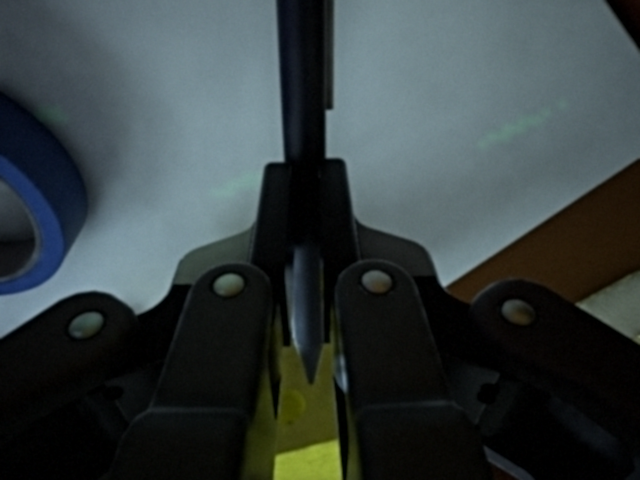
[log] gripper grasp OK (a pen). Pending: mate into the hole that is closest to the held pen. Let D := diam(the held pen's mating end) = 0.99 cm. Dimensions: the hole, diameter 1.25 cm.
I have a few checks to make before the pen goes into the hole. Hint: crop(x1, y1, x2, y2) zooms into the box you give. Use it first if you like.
crop(190, 300, 370, 480)
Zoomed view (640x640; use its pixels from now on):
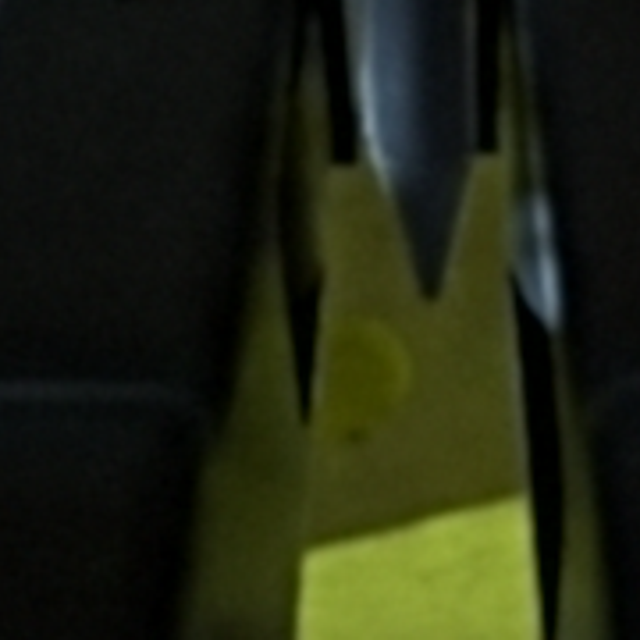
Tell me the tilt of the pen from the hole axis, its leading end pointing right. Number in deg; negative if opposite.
-1
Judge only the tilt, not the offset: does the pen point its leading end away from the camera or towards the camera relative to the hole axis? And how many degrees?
14° towards
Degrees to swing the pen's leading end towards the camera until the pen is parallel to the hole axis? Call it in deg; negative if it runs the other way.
-14
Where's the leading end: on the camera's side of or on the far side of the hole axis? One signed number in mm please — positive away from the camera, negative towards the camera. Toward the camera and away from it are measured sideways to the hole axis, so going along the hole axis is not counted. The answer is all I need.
-2.2
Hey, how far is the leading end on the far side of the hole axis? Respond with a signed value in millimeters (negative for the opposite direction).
-2.2
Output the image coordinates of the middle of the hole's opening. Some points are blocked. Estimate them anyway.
(344, 375)
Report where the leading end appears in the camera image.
(431, 290)
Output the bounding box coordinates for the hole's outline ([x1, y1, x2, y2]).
[281, 315, 407, 438]
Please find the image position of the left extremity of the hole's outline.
(280, 381)
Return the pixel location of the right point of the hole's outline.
(408, 368)
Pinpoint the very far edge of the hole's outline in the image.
(341, 315)
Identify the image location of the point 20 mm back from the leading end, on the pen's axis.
(426, 120)
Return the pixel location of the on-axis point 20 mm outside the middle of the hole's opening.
(332, 272)
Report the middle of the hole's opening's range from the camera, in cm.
16.0 cm
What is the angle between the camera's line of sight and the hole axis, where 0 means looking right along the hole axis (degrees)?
26
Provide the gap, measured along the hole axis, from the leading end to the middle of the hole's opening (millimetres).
19.3
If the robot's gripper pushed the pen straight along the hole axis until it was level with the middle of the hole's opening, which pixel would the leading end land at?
(433, 388)
